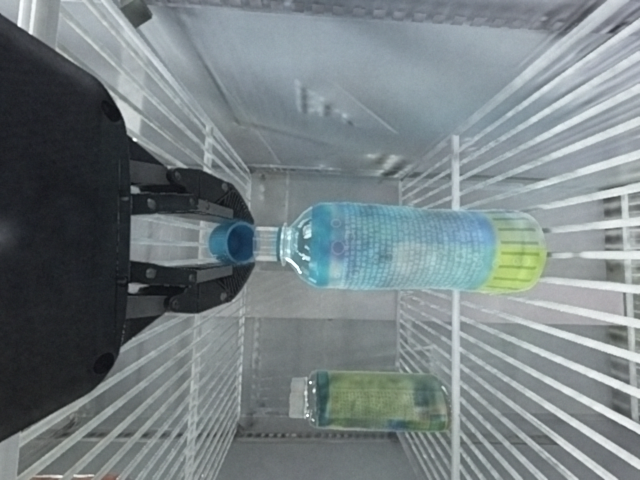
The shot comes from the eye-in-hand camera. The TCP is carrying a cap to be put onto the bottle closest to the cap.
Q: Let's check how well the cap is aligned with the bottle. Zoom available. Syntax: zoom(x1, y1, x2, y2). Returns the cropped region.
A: zoom(180, 200, 280, 300)
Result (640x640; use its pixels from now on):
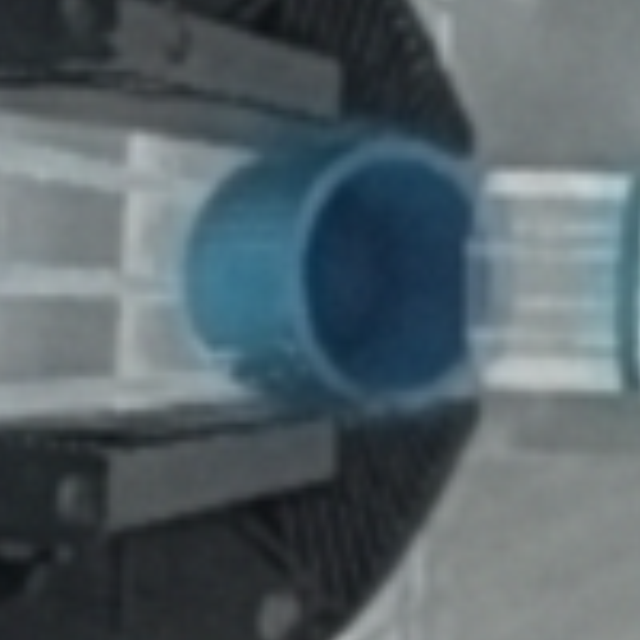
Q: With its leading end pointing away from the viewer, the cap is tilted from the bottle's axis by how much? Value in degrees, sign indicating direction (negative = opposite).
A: -32
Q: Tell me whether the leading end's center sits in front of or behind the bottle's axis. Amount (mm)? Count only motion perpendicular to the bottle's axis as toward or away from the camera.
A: Hard to tell from this view: somewhere between 8 mm in front and 6 mm behind. I'd look again from closer, or from another side.
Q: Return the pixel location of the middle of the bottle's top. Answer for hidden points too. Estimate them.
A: x=493, y=277
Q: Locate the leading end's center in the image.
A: x=403, y=275
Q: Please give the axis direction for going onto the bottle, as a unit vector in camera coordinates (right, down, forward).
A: [1.00, 0.04, 0.04]
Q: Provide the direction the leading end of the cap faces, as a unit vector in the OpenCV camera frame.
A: [0.87, 0.00, -0.50]
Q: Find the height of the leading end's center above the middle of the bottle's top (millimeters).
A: 10 mm
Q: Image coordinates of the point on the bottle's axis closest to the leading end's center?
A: x=411, y=274
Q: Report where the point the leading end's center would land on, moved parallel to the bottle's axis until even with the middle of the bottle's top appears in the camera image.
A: x=487, y=278
